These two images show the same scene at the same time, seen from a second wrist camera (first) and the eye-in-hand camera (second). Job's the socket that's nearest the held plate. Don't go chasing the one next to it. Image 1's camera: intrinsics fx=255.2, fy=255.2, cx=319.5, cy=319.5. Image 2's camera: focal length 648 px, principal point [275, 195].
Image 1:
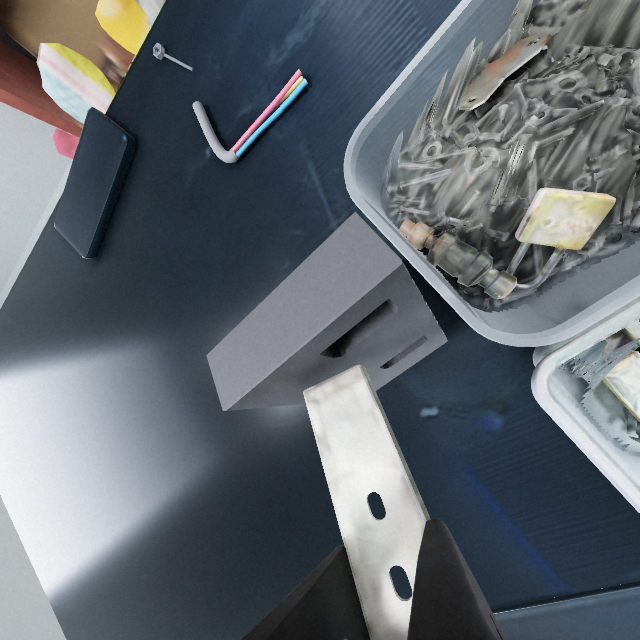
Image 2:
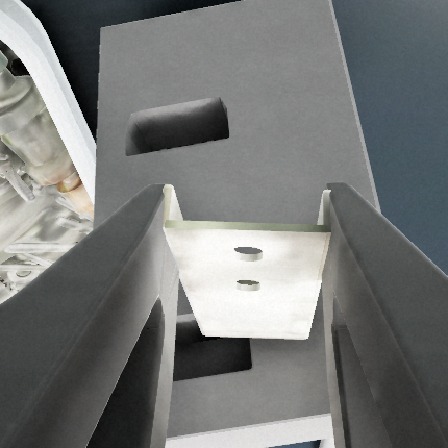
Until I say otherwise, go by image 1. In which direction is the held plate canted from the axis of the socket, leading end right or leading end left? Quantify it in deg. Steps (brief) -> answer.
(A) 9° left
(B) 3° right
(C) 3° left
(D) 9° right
Leading end at [335, 379]
50 mm back along its center line: [410, 594]
If it were straight, that would be at [443, 571]
The difference has a component of 37.3 px left
At about 4.55 px/mm, that's 37.3 / 4.55 = 8.2 mm
Its back end leans asin(8.2 / 50) = 9° that way, so its leading end points right
=> D
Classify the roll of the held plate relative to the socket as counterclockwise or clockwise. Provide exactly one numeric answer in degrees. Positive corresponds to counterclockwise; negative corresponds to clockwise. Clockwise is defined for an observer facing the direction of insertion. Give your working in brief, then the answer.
Across its leading end, its midline runs from [307, 392] to [363, 366]
Matched to the socket, that would run from [310, 393] to [362, 364]
So it's rolled about 9° clockwise
=> -9
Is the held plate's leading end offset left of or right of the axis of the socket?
left
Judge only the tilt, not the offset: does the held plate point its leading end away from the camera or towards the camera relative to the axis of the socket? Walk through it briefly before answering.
If it were straight, the held plate would be seen about 74° from end-on
It's seen about 71° from end-on
Its back end leans 74 - 71 = 3° towards the camera, so its leading end points away from the camera
=> away
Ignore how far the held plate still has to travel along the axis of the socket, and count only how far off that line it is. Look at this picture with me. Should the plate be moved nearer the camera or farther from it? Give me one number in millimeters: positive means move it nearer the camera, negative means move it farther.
+5.6 mm
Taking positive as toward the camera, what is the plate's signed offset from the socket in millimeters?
-5.6 mm
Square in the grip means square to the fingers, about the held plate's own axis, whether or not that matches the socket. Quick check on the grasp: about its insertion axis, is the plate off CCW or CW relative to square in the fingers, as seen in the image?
CW
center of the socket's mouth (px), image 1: [361, 332]
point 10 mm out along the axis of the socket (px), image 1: [379, 358]
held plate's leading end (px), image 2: [256, 318]
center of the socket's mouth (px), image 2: [186, 346]
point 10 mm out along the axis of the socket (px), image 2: [172, 329]
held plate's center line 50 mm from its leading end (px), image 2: [248, 216]
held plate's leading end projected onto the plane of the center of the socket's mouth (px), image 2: [261, 329]
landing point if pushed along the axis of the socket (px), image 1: [325, 361]
